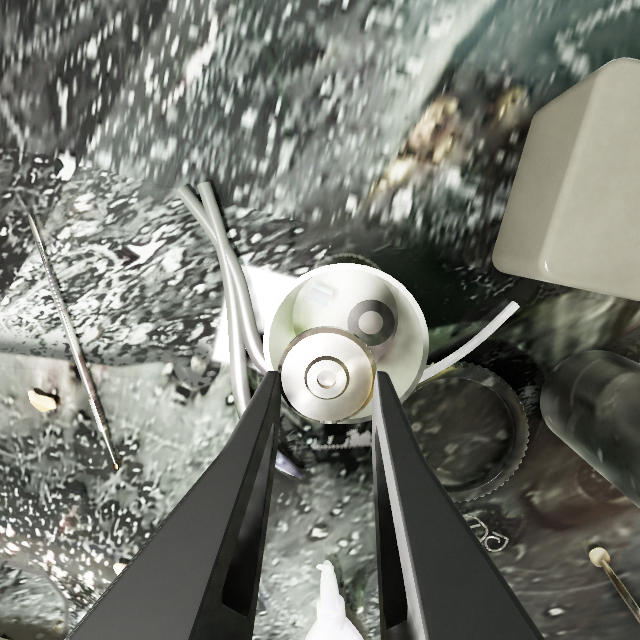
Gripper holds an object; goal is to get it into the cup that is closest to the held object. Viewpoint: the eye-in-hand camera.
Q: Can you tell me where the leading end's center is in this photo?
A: (327, 372)
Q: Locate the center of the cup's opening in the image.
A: (345, 346)
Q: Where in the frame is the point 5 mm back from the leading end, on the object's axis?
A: (326, 377)
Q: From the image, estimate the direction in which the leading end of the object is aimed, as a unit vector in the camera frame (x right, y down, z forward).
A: [0.05, -0.16, 0.99]
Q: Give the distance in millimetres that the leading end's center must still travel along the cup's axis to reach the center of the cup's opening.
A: Hard to tell from nearly end-on: about 9 to 25 mm. A look from the side would settle it.
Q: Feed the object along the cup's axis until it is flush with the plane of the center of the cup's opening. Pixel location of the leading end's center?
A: (329, 356)
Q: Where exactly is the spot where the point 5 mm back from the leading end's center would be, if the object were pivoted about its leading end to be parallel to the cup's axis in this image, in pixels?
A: (326, 377)
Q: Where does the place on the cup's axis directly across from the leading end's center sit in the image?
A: (345, 361)
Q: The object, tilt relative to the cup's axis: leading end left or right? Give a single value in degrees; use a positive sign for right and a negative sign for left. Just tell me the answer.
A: 0
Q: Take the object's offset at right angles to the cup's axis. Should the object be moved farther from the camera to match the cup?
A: No
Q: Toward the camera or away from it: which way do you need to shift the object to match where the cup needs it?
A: Toward
